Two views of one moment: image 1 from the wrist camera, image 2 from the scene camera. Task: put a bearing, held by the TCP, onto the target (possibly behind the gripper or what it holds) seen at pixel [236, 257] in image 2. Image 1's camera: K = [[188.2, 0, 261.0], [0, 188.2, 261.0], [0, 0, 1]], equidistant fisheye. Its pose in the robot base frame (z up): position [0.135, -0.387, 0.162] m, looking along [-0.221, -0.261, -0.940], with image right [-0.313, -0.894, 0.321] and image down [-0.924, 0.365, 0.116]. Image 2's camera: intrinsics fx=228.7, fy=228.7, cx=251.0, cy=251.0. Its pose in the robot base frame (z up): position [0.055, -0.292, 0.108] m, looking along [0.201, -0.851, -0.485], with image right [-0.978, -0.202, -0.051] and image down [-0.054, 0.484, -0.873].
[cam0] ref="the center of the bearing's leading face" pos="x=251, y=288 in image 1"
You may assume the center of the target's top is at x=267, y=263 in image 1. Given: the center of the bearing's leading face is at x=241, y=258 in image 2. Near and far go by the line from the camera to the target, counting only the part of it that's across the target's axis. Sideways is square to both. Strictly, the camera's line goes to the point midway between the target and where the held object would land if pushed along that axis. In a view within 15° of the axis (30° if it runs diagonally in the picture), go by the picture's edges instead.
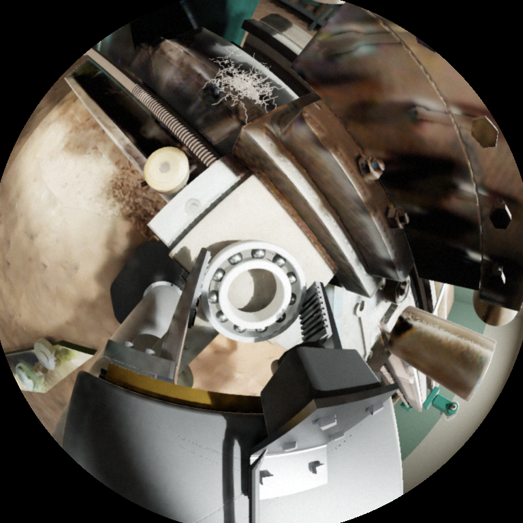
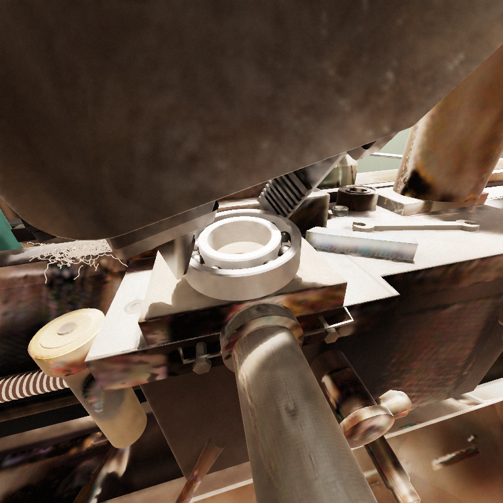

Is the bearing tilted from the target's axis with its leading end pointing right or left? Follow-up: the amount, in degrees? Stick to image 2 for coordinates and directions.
Right, 1 degree
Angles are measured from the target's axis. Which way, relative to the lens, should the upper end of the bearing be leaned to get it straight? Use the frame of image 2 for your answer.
Away from the lens
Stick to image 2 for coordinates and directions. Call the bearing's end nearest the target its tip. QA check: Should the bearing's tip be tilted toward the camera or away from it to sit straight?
The tip should be tilted 6° toward the camera.
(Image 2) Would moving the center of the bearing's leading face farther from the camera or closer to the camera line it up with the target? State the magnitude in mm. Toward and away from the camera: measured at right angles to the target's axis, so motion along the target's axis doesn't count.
Farther, 23 mm
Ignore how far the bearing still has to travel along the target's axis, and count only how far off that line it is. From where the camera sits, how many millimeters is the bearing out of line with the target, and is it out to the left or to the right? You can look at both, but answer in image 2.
3 mm, to the right
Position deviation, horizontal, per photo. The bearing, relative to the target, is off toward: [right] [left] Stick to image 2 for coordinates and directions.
Right
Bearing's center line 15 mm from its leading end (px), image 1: x=256, y=296
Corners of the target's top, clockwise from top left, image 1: x=167, y=254, x=259, y=168, x=339, y=269, x=272, y=345
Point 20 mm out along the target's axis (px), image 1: x=277, y=267
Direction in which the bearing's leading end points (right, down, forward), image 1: [-0.23, -0.17, 0.96]
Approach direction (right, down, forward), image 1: [-0.32, -0.12, 0.94]
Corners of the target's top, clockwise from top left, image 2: x=159, y=241, x=289, y=223, x=349, y=282, x=135, y=323
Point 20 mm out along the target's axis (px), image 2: x=234, y=232
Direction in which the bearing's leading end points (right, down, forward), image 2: [0.06, 0.81, 0.58]
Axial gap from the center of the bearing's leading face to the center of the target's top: 13 mm
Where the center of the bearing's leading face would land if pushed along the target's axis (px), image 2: x=243, y=275
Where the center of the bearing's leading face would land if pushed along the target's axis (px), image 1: x=247, y=284
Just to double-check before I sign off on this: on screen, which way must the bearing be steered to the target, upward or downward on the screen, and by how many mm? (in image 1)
Upward, 22 mm
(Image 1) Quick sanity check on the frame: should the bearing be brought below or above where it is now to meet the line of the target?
Above
